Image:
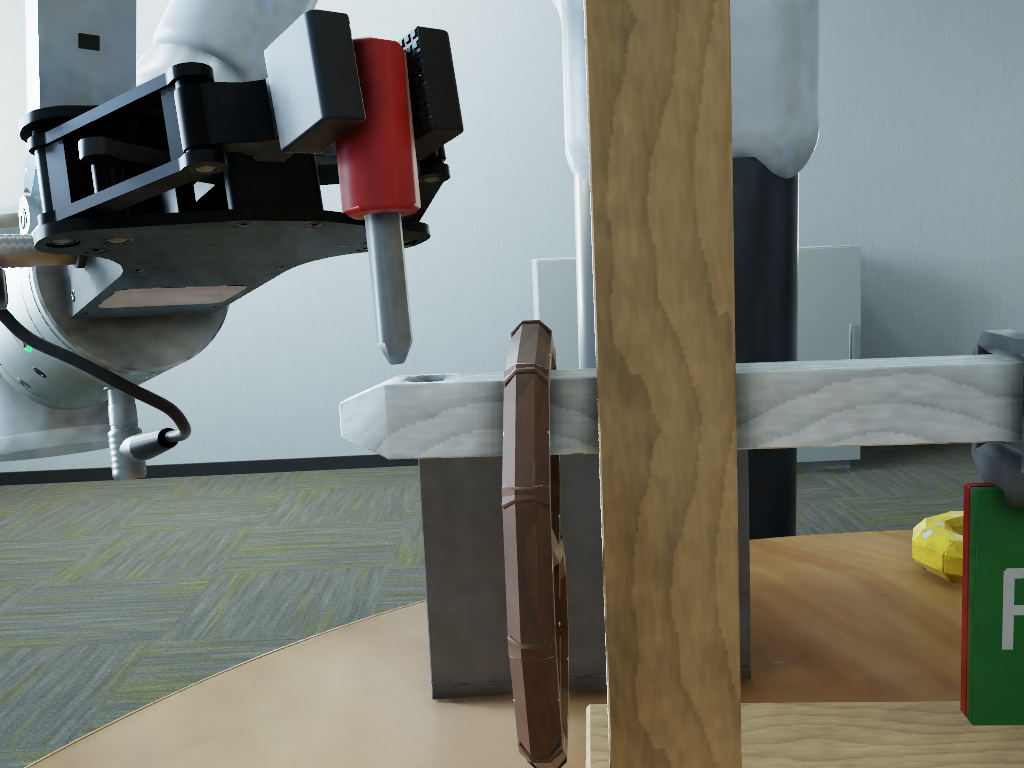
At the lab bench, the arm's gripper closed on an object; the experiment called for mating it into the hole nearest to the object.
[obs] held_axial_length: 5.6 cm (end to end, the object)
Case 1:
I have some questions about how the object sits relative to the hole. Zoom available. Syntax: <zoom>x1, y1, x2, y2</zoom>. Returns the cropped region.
<zoom>310, 180, 570, 440</zoom>
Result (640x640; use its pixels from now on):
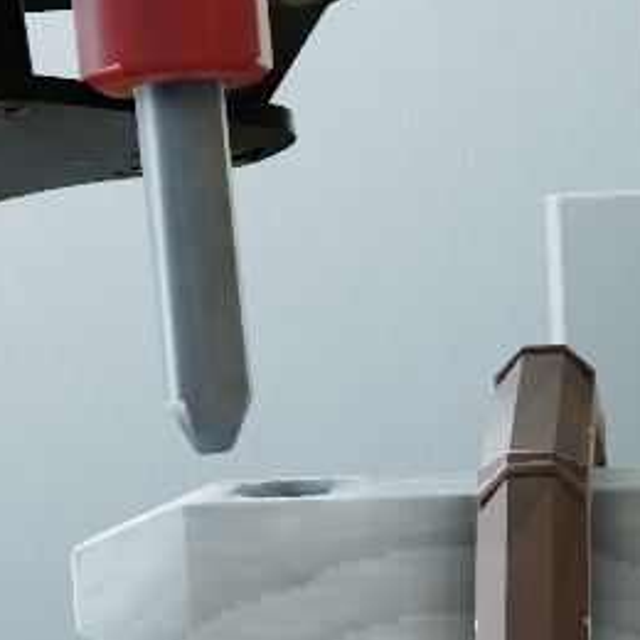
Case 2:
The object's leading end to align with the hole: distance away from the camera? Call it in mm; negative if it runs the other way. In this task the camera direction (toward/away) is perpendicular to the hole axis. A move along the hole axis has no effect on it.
-3
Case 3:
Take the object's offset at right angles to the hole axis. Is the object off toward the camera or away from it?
away
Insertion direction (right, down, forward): [0.05, 0.99, 0.13]
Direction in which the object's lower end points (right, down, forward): [0.09, 0.99, 0.04]
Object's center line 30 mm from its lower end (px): x=174, y=38
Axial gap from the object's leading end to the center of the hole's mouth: 2 mm
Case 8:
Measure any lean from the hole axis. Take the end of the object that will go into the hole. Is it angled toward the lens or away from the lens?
Toward the lens
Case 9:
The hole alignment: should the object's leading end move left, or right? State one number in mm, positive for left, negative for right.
-6
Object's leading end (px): x=215, y=453
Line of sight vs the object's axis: 90°
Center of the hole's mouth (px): x=297, y=488
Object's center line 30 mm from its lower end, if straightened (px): x=189, y=32
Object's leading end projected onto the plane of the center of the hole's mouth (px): x=217, y=488
